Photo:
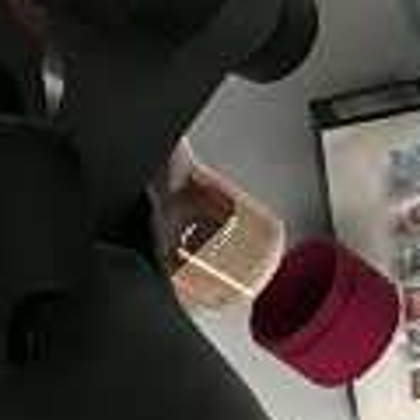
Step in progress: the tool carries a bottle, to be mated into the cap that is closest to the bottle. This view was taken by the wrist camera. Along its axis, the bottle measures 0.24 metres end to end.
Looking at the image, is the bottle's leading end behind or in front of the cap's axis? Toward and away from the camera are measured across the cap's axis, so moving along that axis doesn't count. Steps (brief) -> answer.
Leading end at [245, 259], cap at [295, 290]
Gap along the axis ≈ 10.7 mm
Pushed straight in, it lands at [278, 282]
Its miss has a component of 18.1 px away from the viewer
Scale that way ≈ 2.09 px/mm
Offset = 18.1 / 2.09 = 8.7 mm
Answer: behind

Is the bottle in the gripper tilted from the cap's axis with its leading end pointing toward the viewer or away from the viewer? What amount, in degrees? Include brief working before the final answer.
If it were straight, the bottle would be seen about 64° from end-on
It's seen about 56° from end-on
Its tail end leans 64 - 56 = 8° toward the viewer, so its leading end points away from the viewer
Answer: 8° away

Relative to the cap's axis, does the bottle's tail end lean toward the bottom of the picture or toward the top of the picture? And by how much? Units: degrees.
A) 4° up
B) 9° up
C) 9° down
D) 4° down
D

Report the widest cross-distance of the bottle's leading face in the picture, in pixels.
107

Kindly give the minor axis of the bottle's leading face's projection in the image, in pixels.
61

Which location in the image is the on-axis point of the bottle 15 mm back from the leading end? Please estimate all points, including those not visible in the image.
[198, 232]

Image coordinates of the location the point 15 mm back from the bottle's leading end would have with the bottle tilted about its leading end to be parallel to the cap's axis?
[197, 226]

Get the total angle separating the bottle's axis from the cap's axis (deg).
9
